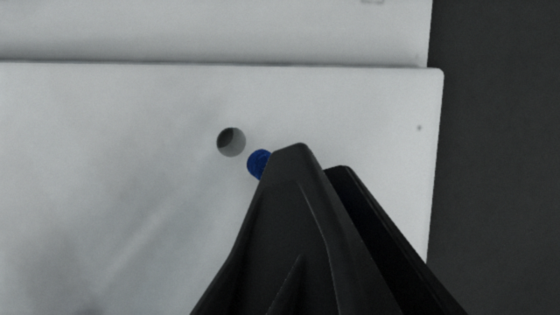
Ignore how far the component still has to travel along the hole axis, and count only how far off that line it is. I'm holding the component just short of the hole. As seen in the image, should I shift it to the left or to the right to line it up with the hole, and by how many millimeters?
To the left, 4 mm
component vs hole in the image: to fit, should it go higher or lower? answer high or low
high
